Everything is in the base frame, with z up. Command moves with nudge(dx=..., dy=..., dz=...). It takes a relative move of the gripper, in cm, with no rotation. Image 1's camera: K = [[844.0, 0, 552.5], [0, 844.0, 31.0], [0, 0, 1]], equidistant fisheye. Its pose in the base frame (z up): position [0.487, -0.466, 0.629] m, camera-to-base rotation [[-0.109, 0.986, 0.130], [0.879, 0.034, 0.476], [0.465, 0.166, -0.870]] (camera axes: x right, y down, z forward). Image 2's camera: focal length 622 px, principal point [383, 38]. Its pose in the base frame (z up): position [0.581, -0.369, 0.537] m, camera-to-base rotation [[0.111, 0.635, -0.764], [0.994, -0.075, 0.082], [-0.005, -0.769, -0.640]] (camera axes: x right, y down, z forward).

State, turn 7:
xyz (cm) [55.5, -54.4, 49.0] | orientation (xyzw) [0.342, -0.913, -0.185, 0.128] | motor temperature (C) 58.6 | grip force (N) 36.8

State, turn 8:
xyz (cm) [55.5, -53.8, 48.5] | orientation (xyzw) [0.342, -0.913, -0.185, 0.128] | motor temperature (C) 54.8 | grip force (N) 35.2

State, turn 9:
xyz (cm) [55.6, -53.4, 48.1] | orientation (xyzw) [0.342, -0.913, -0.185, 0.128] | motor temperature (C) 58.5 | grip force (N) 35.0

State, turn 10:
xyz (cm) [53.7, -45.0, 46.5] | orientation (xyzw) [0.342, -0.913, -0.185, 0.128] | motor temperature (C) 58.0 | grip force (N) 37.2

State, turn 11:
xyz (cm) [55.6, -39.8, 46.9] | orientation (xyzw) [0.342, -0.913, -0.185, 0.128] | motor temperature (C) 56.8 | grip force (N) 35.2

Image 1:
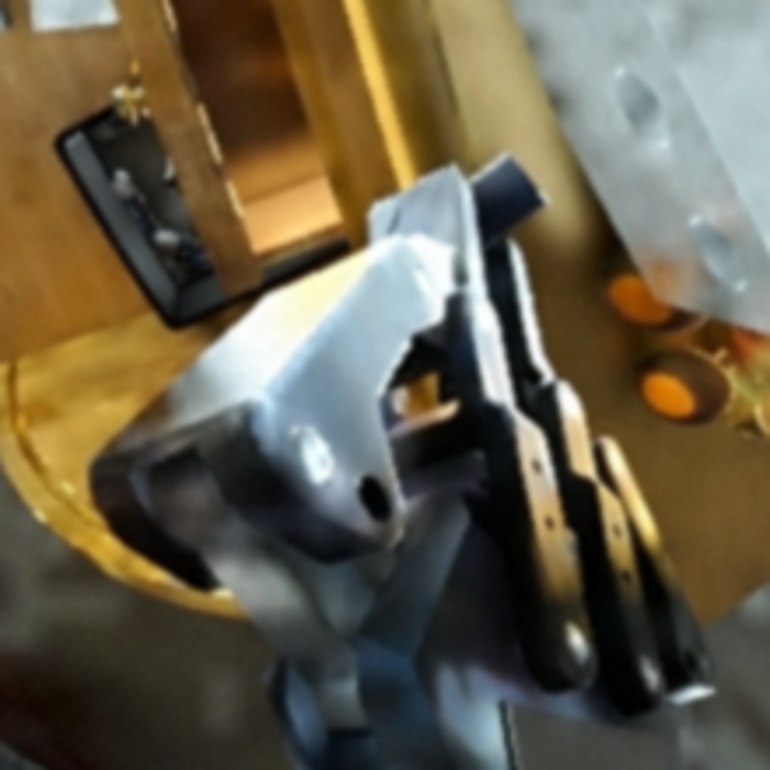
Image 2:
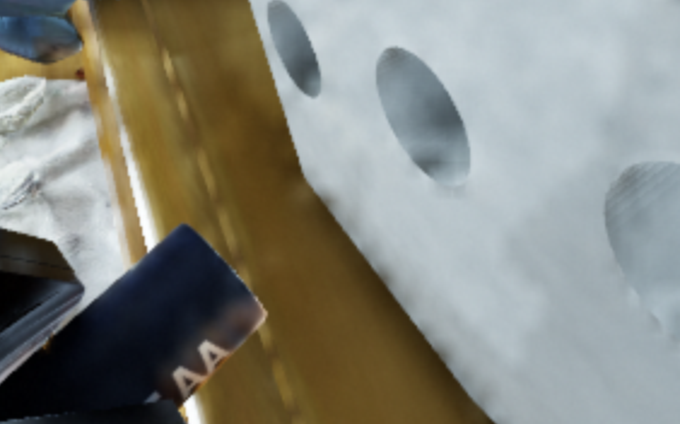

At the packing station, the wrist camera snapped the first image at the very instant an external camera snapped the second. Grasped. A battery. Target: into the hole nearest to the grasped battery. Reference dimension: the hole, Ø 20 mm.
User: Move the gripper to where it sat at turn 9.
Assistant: nudge(dx=0.0, dy=-13.6, dz=1.2)

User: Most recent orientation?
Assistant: [0.342, -0.913, -0.185, 0.128]
